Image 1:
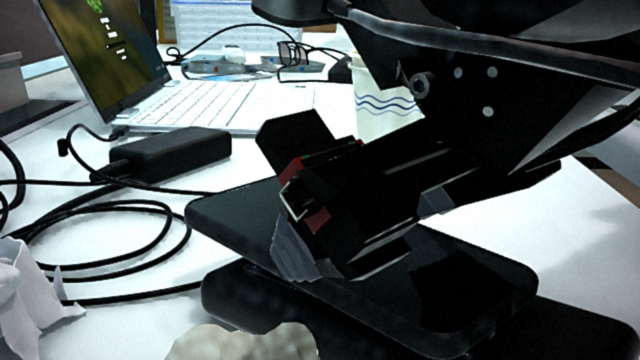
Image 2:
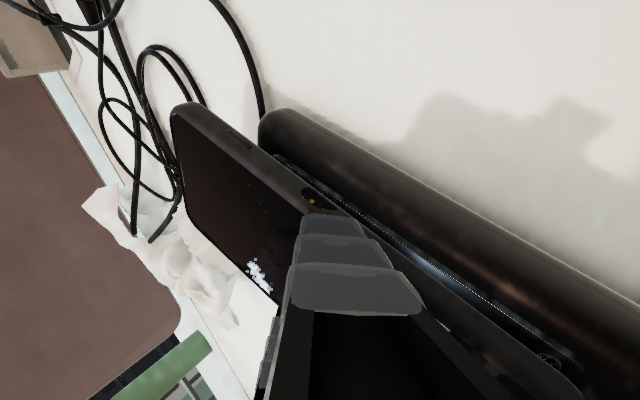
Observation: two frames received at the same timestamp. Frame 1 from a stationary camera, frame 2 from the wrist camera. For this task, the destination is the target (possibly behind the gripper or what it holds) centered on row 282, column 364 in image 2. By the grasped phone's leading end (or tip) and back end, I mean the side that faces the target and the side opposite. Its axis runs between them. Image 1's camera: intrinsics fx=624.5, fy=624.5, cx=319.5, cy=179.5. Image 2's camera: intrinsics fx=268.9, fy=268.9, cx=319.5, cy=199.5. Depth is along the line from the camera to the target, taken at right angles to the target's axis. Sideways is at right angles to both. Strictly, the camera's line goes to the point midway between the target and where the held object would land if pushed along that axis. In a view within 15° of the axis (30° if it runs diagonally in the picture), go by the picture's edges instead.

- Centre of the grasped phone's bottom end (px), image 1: [344, 255]
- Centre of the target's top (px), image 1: [379, 279]
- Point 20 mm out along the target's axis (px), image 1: [381, 240]
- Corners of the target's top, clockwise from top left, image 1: [238, 267], [319, 228], [531, 292], [470, 357]
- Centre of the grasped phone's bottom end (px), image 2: [318, 265]
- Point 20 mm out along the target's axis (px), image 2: [336, 316]
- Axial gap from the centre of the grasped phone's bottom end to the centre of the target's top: 7.1 mm
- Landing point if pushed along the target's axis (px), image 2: [328, 256]
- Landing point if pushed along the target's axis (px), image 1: [344, 268]

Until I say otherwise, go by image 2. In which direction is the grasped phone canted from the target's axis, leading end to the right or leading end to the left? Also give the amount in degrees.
Left, 3°

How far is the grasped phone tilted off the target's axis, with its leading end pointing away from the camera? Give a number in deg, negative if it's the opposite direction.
0

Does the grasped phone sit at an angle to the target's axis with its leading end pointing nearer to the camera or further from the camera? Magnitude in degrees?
0°

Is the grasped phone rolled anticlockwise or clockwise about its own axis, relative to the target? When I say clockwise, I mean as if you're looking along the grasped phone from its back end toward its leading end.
Clockwise

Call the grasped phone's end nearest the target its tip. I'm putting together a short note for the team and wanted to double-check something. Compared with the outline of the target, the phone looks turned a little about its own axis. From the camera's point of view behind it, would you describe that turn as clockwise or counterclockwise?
Clockwise

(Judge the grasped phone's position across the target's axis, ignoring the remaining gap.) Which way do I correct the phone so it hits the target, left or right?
right

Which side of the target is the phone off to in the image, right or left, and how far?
Left, 18.9 mm
